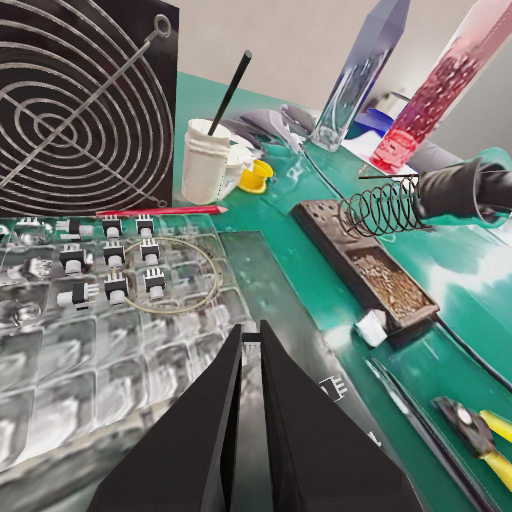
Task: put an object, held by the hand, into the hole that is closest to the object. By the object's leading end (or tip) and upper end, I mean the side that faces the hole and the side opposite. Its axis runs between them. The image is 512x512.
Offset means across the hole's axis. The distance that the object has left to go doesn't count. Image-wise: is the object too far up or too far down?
Too far down
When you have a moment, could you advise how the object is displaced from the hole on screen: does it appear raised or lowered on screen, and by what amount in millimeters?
Lowered, 1.9 mm
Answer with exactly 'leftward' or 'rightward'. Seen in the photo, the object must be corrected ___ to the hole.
leftward
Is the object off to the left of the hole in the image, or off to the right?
It's off to the right.
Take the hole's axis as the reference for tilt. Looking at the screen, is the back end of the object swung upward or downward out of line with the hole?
downward
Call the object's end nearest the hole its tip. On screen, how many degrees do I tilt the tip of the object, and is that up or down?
11°, down
